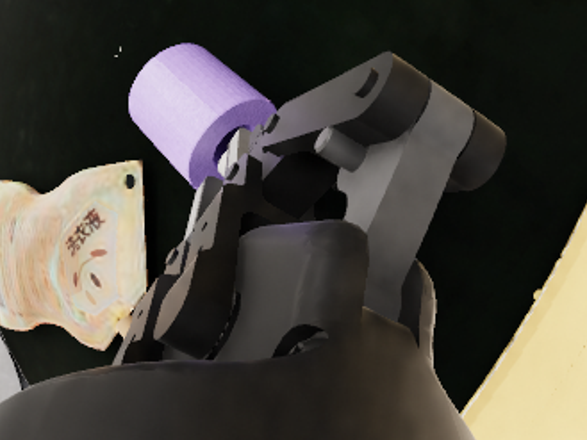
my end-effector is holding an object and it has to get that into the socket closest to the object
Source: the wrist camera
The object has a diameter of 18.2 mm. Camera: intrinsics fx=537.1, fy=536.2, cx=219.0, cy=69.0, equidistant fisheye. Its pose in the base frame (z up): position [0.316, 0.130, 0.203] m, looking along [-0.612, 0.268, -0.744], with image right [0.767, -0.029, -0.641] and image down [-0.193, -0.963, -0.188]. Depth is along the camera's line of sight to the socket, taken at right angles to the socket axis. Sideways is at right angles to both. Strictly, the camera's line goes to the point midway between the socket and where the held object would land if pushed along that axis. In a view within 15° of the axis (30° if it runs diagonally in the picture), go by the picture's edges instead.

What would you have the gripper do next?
Swing the object's back end 6.3 degrees closer to the camera, pivoting on its leading end. Move the object 2.7 mm up in the image and 1.7 mm farther from the camera. Then slide it straight in.

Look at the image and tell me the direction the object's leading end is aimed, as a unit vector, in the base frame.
[-0.70, 0.71, 0.09]

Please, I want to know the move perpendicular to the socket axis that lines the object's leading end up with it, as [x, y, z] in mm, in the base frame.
[1.2, 1.4, -2.6]

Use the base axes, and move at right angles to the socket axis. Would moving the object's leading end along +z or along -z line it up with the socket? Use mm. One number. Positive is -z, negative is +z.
2.6
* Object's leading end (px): [233, 156]
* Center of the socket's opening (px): [235, 147]
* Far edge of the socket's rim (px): [245, 157]
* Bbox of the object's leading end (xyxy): [216, 139, 249, 172]
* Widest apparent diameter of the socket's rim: 55 px
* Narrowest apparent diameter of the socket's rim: 30 px
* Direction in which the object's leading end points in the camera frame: [-0.62, -0.56, 0.55]
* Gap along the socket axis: 3.1 mm
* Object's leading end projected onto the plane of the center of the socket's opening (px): [228, 151]
